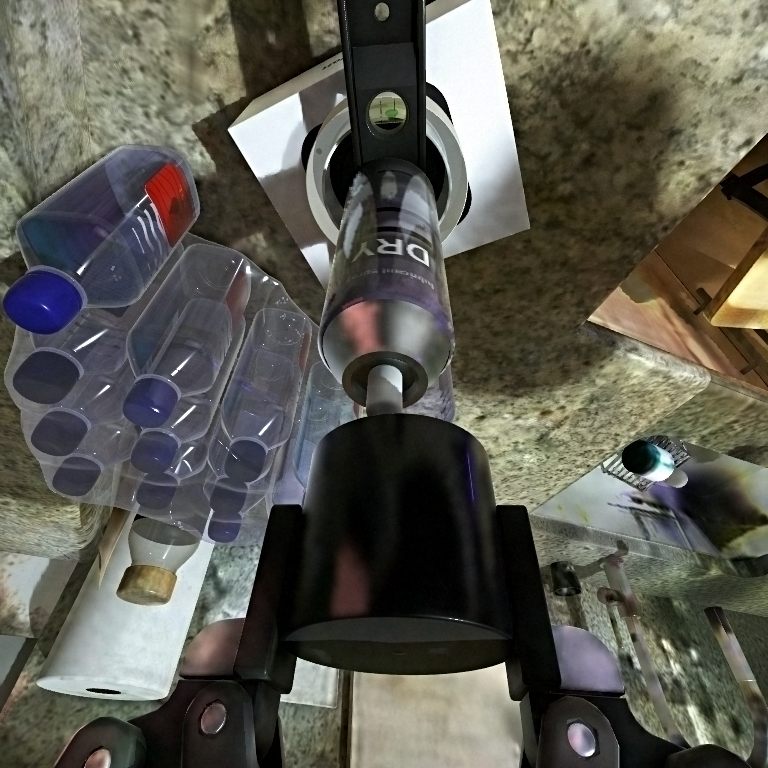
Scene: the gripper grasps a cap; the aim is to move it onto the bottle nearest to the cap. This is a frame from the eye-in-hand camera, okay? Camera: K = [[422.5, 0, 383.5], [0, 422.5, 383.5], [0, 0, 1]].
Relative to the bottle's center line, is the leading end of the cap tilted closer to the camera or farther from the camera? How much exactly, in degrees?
1 degree farther

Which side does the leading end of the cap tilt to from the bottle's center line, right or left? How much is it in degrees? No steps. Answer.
0 degrees

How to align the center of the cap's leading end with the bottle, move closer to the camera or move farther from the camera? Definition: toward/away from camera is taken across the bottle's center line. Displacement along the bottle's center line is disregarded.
closer

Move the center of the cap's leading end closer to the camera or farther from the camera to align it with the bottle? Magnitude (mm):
1 mm closer

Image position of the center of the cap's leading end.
[399, 469]

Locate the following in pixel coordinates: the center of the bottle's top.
[384, 414]

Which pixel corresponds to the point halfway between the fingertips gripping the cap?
[400, 512]

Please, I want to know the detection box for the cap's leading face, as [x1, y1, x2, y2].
[311, 412, 488, 511]

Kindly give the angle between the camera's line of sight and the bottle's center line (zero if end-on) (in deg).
51

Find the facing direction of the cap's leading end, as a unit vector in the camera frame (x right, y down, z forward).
[0.03, -0.72, 0.70]

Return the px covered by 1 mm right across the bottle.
3.1

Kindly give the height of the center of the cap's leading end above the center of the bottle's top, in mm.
20

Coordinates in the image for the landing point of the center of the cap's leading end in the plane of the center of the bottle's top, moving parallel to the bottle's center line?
[399, 417]
